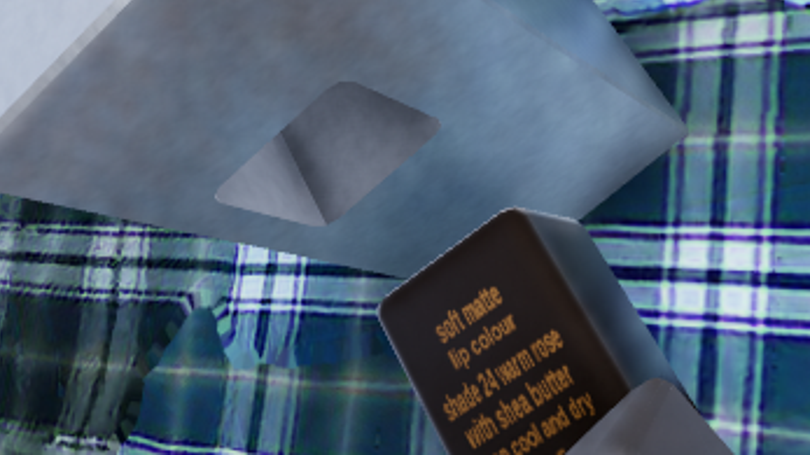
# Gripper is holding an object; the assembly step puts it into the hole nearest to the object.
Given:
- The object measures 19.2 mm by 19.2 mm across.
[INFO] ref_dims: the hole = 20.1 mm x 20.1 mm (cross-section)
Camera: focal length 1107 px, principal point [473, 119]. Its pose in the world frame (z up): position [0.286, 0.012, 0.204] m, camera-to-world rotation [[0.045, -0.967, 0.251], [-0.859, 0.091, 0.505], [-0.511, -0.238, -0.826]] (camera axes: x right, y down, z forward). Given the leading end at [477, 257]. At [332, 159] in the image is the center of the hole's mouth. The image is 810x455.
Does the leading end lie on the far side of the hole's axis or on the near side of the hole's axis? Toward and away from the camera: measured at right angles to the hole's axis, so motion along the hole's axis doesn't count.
Far side
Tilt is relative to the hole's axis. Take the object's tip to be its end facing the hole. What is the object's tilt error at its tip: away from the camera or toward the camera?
The tip is off by 7° toward the camera.
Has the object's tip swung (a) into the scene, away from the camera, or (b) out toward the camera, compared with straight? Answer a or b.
b
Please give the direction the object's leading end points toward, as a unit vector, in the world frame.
[0.84, 0.53, 0.11]
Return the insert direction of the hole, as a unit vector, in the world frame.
[0.82, 0.57, 0.00]
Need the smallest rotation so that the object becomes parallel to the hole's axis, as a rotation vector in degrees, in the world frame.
[-4, 5, 3]
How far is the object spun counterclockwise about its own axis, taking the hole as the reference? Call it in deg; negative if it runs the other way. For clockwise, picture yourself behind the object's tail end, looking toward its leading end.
-1
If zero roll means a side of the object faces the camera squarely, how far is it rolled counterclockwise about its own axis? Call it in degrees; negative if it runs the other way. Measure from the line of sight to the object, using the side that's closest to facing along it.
21
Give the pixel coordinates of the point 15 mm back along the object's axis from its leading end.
[548, 382]
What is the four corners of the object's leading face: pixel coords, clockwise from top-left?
[364, 304], [508, 197], [579, 214], [451, 306]
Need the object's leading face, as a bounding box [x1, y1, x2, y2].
[364, 197, 579, 306]
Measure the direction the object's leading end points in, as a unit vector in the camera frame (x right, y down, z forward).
[-0.47, -0.79, 0.38]
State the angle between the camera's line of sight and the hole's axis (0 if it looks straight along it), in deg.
59
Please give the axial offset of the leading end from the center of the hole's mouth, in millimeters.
16.4
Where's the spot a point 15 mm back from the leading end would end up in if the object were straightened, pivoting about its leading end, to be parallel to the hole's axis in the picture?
[546, 378]
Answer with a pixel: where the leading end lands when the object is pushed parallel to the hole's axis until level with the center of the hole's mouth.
[411, 140]
